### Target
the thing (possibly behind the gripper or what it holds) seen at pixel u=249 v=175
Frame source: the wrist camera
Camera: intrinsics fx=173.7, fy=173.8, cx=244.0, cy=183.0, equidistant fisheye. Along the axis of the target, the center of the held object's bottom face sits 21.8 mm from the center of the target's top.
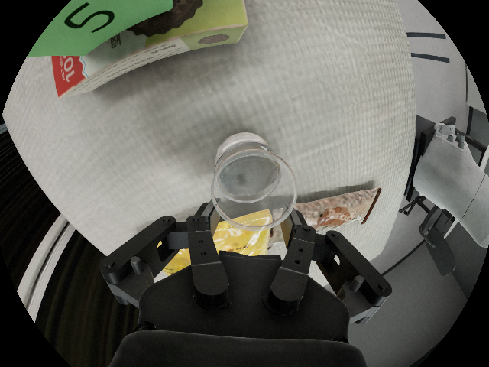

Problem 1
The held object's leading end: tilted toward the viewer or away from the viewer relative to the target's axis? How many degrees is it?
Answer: away, 15°
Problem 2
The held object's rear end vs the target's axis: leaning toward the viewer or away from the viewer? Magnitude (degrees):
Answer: toward, 15°
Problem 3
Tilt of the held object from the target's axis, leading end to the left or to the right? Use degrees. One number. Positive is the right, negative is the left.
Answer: 8
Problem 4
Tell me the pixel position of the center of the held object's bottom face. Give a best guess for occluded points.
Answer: (254, 191)
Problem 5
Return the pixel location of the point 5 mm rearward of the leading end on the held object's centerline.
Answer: (254, 194)
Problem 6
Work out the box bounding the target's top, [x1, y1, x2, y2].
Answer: [213, 142, 282, 203]
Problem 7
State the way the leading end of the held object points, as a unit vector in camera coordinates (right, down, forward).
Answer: [0.07, -0.36, 0.93]
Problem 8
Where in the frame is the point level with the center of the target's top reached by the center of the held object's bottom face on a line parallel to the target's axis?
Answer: (249, 176)
